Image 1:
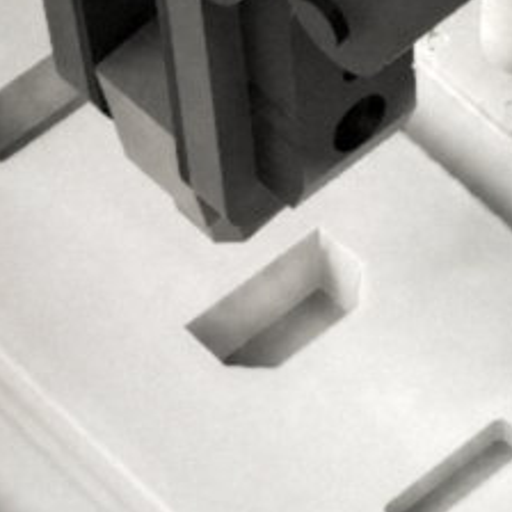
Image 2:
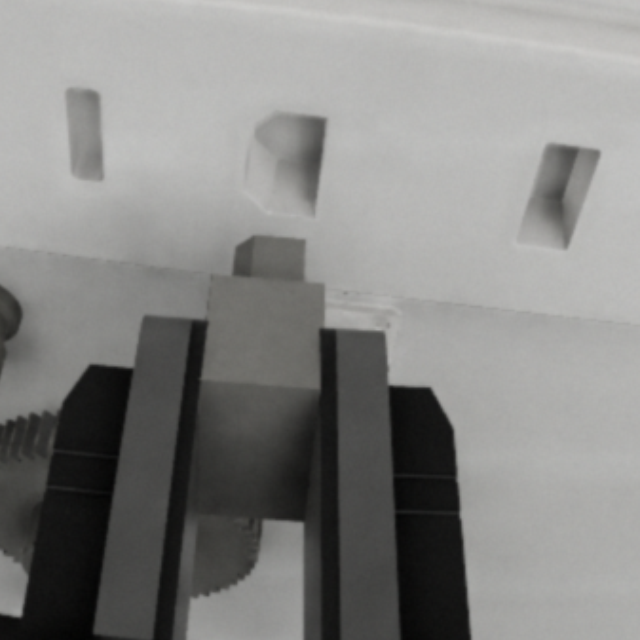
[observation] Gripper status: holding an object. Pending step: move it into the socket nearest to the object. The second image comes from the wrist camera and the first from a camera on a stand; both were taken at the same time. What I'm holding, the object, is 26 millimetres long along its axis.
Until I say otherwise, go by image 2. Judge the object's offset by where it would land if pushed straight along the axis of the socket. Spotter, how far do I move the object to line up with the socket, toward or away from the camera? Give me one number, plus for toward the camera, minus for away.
-1.8 mm

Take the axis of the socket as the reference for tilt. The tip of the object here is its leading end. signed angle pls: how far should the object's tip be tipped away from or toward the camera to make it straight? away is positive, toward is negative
-9°

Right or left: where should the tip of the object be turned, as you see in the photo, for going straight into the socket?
right
